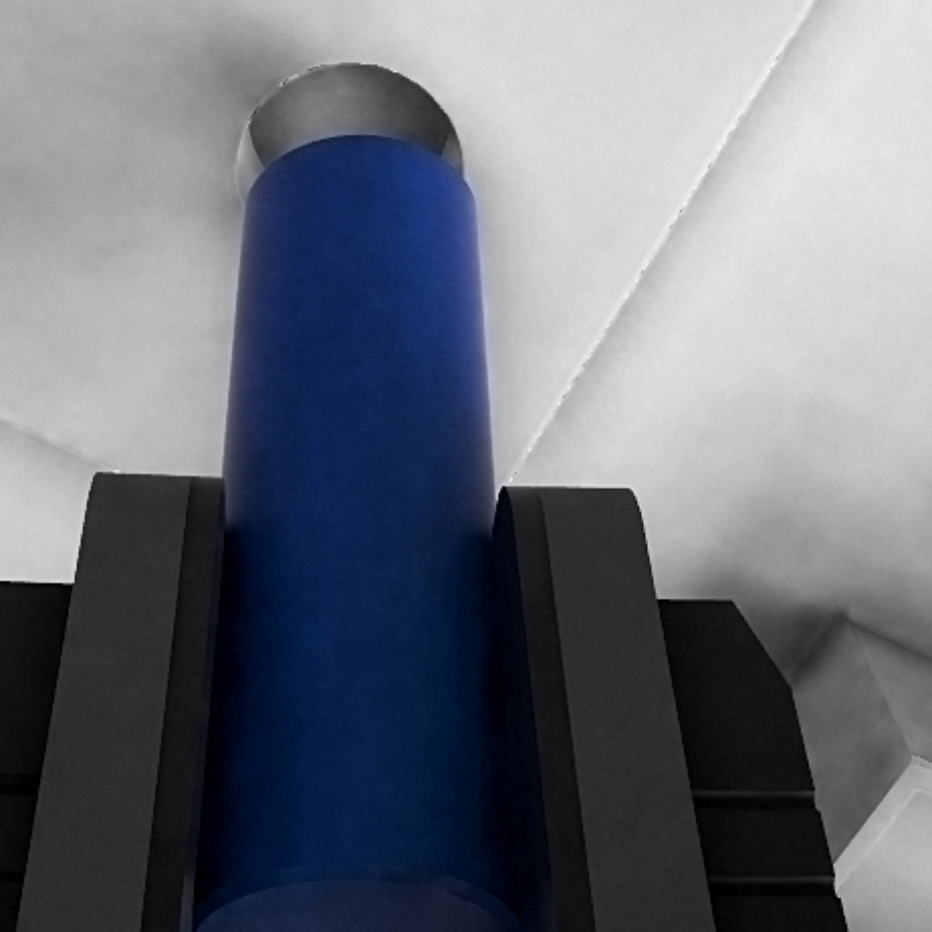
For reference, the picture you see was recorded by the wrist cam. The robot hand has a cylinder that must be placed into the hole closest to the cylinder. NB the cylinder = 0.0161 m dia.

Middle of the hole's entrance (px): (349, 171)
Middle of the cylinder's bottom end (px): (361, 216)
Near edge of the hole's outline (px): (348, 63)
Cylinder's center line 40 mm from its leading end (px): (354, 766)
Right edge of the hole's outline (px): (462, 170)
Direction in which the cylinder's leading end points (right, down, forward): [0.01, -0.67, 0.75]
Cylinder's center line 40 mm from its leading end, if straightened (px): (368, 530)
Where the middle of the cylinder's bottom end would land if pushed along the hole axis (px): (359, 164)

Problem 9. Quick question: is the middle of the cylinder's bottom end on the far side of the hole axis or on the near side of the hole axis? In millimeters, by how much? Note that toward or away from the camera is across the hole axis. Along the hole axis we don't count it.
Near side, 1 mm

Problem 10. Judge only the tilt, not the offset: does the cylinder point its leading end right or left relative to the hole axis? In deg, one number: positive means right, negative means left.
1

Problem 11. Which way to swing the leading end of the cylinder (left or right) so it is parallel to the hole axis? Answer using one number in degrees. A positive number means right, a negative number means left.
-1

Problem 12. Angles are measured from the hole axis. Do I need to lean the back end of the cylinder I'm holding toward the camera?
Yes.

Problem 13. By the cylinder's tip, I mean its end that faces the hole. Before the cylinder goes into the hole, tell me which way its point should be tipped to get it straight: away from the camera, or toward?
Away
